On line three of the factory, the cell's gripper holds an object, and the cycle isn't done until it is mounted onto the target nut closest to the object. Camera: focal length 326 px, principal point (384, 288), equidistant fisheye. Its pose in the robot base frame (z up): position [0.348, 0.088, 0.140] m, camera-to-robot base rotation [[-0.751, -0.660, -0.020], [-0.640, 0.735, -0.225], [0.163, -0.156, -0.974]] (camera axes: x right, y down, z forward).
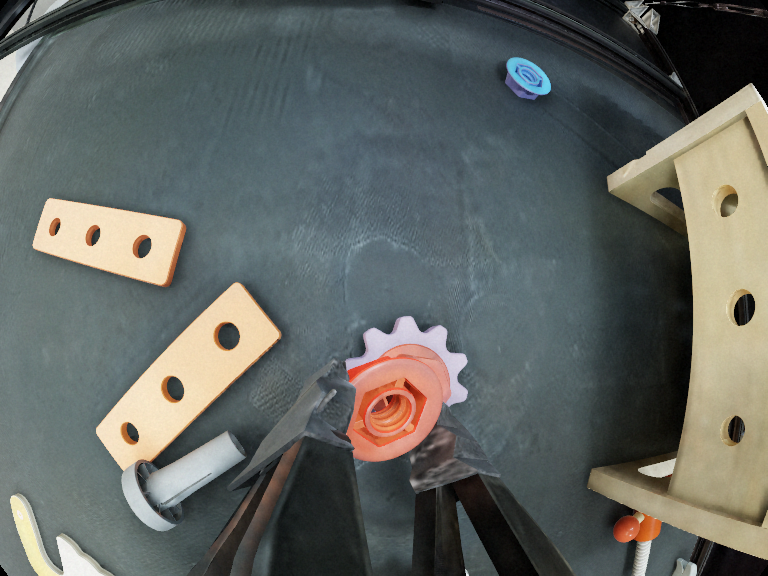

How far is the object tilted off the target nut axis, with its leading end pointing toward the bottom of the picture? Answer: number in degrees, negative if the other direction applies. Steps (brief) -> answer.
Leading end at (375, 394)
10 mm back along its center line: (388, 410)
If it were straight, that would be at (379, 400)
The difference has a component of 10.7 px toward the bottom of the picture
At about 3.35 px/mm, that's 10.7 / 3.35 = 3.2 mm
Its back end leans asin(3.2 / 10) = 19° that way, so its leading end points toward the top of the picture
So: -19

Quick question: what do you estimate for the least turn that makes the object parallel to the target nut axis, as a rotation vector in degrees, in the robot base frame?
[5, 24, 0]

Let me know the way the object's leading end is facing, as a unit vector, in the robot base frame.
[0.40, -0.08, -0.91]

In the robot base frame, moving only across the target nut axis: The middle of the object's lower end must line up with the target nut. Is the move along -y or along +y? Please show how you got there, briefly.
Move right ≈ 18.0 mm, along [-0.76, -0.65, 0.00]
Move toward the bottom of the picture ≈ 1.5 mm, along [-0.65, 0.76, 0.00]
y: 18.0 × -0.65 + 1.5 × 0.76 = -10.6 mm
So: -y

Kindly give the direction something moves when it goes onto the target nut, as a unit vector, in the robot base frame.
[0.00, 0.00, -1.00]

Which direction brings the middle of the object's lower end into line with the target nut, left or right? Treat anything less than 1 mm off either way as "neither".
right

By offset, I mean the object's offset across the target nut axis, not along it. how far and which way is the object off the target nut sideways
18.0 mm left

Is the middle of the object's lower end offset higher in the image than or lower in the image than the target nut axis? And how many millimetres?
1.5 mm higher

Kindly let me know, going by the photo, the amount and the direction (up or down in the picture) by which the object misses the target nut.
Up, 1.5 mm

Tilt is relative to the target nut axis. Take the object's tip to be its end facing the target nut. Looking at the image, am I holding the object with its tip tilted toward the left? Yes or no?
Yes

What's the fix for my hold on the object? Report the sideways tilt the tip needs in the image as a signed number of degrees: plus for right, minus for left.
15°
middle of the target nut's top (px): (417, 390)
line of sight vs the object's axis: 37 degrees
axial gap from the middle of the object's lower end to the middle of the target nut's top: 15.4 mm
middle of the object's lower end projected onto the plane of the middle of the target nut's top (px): (369, 387)
